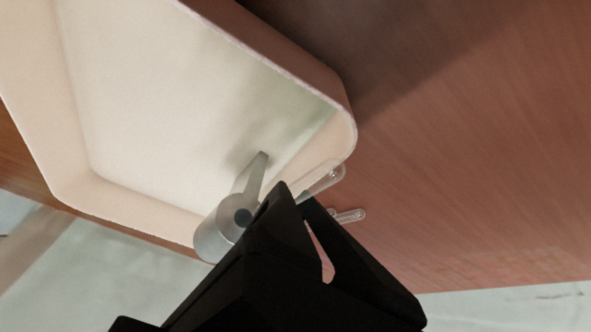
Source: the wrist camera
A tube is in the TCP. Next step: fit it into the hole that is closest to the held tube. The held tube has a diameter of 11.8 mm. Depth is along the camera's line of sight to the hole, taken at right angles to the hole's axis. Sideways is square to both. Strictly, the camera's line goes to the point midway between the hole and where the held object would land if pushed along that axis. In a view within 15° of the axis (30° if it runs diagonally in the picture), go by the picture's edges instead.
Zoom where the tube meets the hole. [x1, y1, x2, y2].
[200, 170, 300, 270]
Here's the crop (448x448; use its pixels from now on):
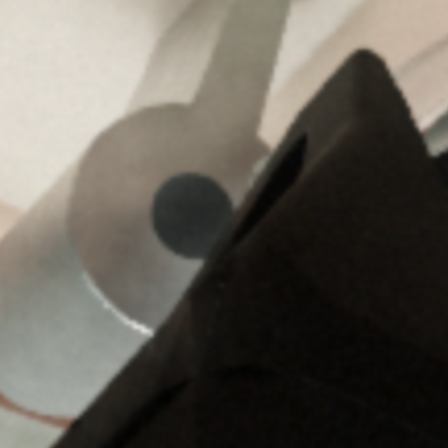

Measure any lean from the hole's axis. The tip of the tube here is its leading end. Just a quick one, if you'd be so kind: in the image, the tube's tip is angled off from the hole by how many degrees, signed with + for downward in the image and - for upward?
-2°

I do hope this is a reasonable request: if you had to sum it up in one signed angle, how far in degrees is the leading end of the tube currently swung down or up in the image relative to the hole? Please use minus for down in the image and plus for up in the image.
+2°

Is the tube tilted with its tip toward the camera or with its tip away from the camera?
It's tilted 4° with its tip away from the camera.

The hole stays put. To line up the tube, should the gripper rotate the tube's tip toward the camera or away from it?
Rotate the tip 4° toward the camera.

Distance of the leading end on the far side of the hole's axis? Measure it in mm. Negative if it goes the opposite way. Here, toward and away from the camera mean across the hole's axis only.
9

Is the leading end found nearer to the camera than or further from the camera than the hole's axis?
further
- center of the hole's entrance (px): x=194, y=215
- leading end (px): x=285, y=192
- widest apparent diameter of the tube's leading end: 80 px
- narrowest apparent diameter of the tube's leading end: 70 px
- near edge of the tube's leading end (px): x=256, y=214
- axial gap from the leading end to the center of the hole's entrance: 8 mm
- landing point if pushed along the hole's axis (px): x=259, y=210
